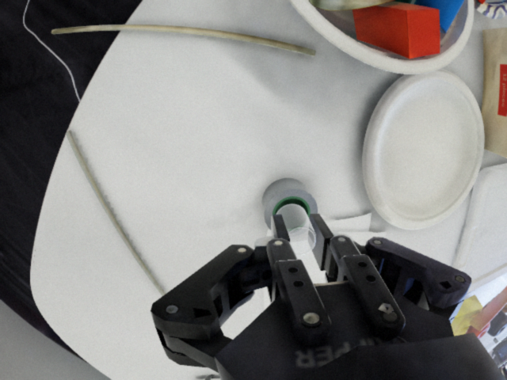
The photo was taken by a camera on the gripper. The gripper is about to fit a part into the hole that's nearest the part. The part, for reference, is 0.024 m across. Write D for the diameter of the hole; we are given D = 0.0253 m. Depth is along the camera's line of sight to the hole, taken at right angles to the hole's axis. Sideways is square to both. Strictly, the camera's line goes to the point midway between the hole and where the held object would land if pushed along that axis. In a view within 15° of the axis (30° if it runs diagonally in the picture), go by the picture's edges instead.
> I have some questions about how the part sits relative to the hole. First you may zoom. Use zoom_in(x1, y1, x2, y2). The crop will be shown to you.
zoom_in(250, 170, 350, 270)
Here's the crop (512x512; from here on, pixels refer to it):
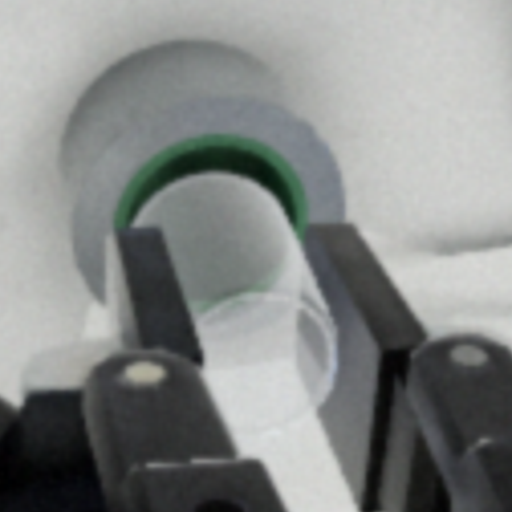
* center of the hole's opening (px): (211, 225)
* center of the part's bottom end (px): (209, 252)
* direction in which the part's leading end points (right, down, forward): [-0.03, -0.29, 0.96]
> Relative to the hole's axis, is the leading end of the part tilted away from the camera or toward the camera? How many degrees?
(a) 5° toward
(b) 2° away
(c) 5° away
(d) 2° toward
c
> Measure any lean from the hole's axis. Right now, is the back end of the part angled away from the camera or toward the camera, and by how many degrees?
Toward the camera, 5 degrees
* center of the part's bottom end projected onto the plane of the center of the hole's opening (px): (200, 229)
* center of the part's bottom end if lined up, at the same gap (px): (221, 248)
